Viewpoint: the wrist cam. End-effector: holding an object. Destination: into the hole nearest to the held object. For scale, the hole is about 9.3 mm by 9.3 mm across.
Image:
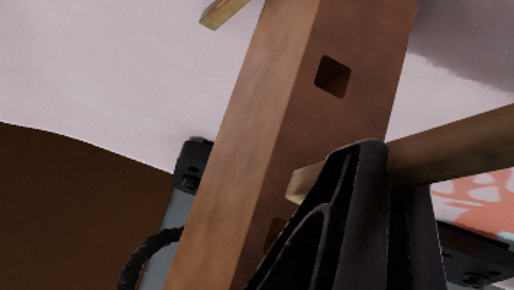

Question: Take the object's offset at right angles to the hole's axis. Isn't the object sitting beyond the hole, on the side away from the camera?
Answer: No

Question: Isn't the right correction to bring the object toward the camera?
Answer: No

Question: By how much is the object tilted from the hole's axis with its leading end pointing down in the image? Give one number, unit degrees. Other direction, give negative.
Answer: -1
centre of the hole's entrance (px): [284, 241]
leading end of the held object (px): [300, 190]
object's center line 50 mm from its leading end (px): [456, 150]
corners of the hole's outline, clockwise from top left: [273, 215], [307, 229], [296, 268], [261, 254]
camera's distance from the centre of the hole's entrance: 17.2 cm
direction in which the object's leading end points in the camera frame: [-0.50, 0.24, 0.83]
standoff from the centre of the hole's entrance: 17.4 mm
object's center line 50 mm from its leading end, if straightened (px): [456, 143]
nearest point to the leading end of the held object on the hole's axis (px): [323, 234]
